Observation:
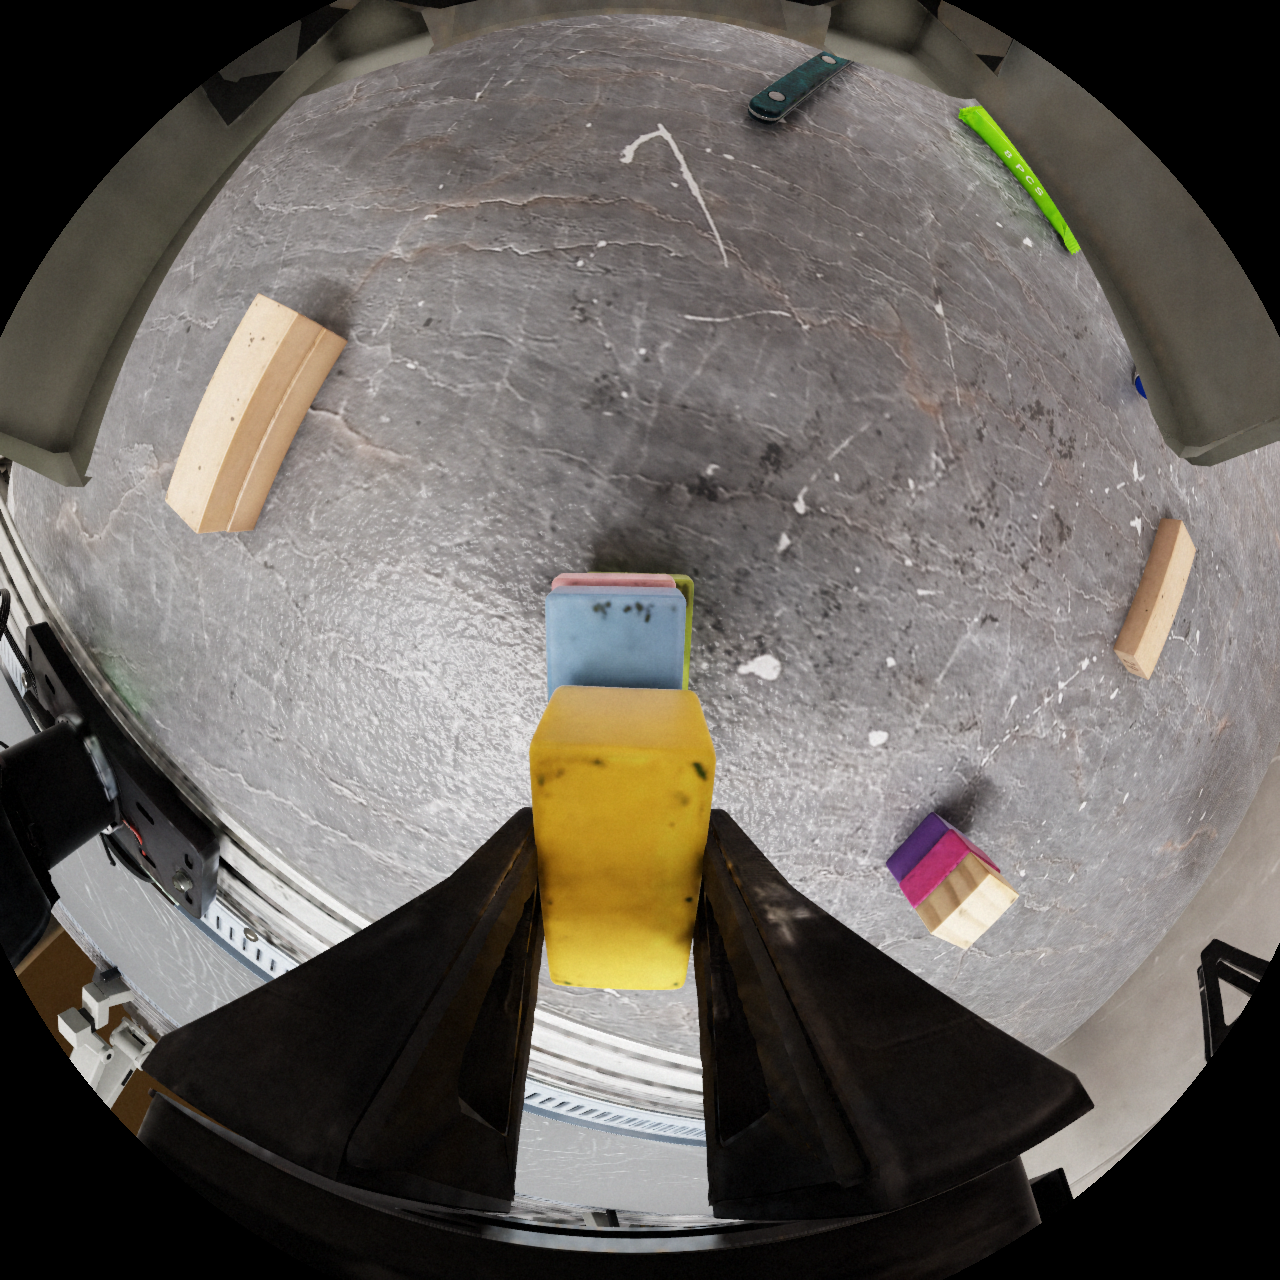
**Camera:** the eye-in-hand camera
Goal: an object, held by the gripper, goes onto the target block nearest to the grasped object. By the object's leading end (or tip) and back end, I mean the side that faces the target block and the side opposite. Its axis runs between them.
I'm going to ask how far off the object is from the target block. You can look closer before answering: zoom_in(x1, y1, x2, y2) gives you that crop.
zoom_in(400, 430, 990, 1020)
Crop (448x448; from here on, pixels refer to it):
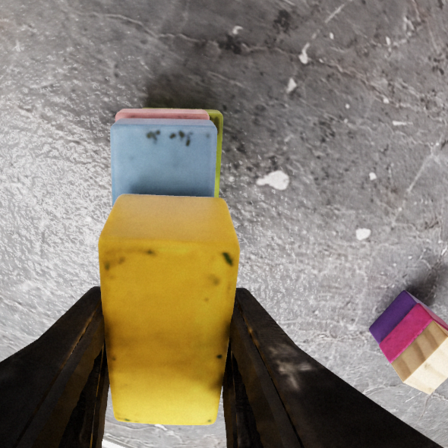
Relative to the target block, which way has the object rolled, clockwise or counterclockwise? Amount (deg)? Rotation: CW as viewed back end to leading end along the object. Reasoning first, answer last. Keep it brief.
Across its leading end, its midline runs from (120, 284) to (217, 288)
Matched to the target block, that would run from (120, 285) to (217, 287)
So it's rolled about 1° clockwise
Final answer: clockwise, 1°
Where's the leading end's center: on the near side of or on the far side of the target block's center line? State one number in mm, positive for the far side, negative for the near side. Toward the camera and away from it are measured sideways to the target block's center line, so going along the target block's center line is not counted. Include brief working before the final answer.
Leading end at (169, 287), target block at (162, 232)
Gap along the axis ≈ 3.4 mm
Pushed straight on, it lands at (169, 281)
Its miss has a component of 48.4 px to the far side
Scale that way ≈ 2.96 px/mm
Offset = 48.4 / 2.96 = 16.4 mm
Final answer: 16.4
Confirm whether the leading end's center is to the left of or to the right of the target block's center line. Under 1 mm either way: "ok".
right
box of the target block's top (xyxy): [108, 123, 218, 317]
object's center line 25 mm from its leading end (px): (166, 343)
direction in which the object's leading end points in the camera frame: [-0.01, -0.23, 0.97]
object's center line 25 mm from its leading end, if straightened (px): (166, 343)
